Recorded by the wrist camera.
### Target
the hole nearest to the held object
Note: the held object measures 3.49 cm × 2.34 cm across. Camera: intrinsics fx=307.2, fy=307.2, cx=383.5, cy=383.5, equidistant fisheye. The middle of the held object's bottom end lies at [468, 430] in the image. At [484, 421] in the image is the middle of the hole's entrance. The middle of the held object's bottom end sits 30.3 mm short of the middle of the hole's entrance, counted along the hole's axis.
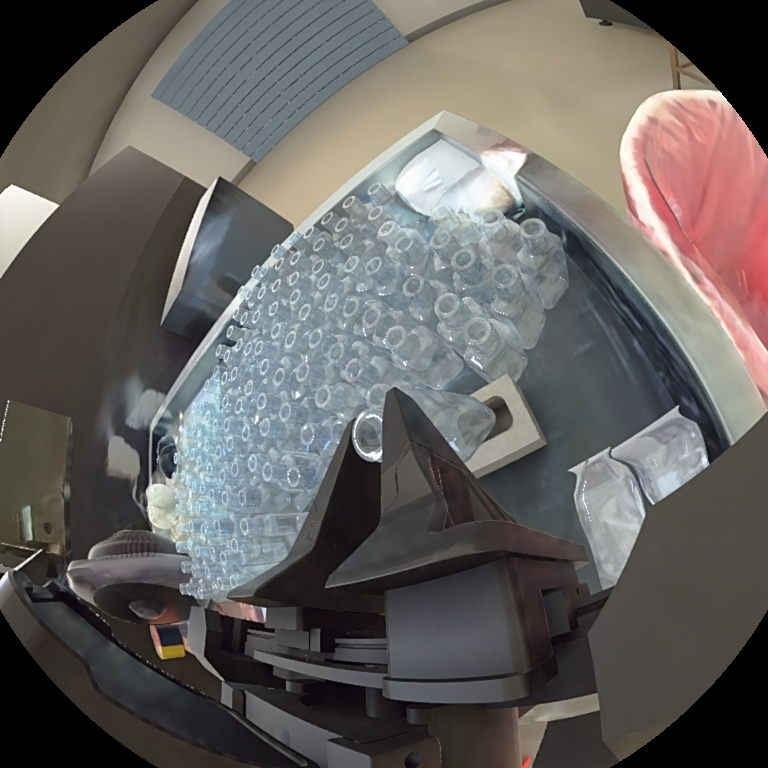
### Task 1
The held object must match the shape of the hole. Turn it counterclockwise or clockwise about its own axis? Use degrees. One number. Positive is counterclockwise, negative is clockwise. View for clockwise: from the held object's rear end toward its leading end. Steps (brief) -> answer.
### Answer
Across its leading end, its midline runs from [451, 453] to [485, 404]
Matched to the hole, that would run from [444, 443] to [493, 415]
So it's rolled about 26° counterclockwise
Answer: -26
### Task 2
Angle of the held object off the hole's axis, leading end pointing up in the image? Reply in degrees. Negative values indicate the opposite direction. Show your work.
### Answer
Leading end at [468, 430]
50 mm back along its center line: [420, 432]
If it were straight, that would be at [426, 416]
The difference has a component of 18.1 px down in the image
At about 2.43 px/mm, that's 18.1 / 2.43 = 7.4 mm
Its rear end leans asin(7.4 / 50) = 9° that way, so its leading end points up in the image
Answer: 9
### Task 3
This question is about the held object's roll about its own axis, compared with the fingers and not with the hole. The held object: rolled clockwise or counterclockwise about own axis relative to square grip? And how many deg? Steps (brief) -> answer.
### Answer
Across its leading end, its midline runs from [451, 453] to [485, 404]
Square in the fingers, that would run from [444, 444] to [493, 413]
So it's rolled about 23° counterclockwise
Answer: Counterclockwise, 23°
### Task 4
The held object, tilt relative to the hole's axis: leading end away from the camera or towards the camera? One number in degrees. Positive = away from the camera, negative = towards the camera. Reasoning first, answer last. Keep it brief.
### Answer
Leading end at [468, 430]
50 mm back along its center line: [420, 432]
If it were straight, that would be at [426, 416]
The difference has a component of 0.1 px away from the camera
At about 2.12 px/mm, that's 0.1 / 2.12 = 0.0 mm
Its rear end leans asin(0.0 / 50) = 0° that way
Answer: 0
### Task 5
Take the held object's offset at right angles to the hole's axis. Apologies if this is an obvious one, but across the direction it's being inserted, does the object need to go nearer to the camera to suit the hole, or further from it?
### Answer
further
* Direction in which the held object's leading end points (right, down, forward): [0.63, 0.10, 0.77]
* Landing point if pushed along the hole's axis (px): [484, 435]
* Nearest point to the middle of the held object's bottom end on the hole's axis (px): [468, 414]
